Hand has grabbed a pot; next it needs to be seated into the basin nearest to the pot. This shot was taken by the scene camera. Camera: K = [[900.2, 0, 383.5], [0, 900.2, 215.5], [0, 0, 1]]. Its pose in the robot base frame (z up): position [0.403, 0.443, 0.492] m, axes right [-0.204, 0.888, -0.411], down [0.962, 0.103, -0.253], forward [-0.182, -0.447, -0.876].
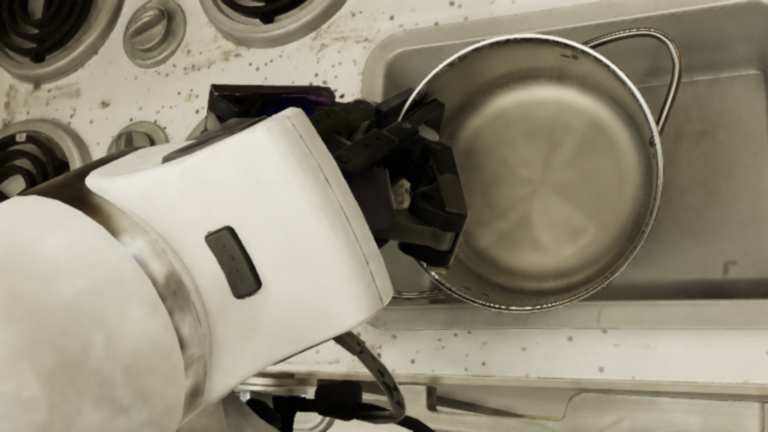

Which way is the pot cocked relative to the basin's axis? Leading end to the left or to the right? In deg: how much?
left, 5°
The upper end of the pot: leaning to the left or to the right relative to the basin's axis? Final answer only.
right
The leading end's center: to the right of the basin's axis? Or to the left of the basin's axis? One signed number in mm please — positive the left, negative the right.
+9.6
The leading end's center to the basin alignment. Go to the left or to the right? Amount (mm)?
right, 9.6 mm
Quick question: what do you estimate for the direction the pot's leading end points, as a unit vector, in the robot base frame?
[-0.19, -0.14, -0.97]
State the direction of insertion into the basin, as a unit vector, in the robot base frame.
[0.00, 0.00, -1.00]
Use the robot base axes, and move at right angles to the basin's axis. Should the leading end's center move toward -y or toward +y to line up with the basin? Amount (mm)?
+y, 5.0 mm
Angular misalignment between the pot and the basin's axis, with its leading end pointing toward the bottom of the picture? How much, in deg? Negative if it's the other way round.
-12
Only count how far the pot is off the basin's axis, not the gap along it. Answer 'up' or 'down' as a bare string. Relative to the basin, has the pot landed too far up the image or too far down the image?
down
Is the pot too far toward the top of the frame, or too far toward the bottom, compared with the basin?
Too far toward the bottom
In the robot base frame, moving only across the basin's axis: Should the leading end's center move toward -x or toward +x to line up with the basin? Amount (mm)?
-x, 21.1 mm
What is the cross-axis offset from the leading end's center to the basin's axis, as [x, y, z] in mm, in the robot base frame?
[-21.1, 5.0, 0.0]
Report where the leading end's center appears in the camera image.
[538, 184]
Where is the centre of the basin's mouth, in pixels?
[564, 159]
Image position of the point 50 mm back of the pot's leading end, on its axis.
[522, 175]
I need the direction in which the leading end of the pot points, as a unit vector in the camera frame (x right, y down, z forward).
[0.32, 0.05, 0.95]
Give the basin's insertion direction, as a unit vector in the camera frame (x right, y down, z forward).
[0.41, 0.25, 0.88]
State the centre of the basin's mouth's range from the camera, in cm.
50.4 cm
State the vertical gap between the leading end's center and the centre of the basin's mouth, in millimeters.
21.7 mm
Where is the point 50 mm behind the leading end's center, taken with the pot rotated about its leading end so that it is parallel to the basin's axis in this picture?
[511, 154]
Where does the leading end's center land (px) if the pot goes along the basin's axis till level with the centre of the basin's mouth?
[548, 195]
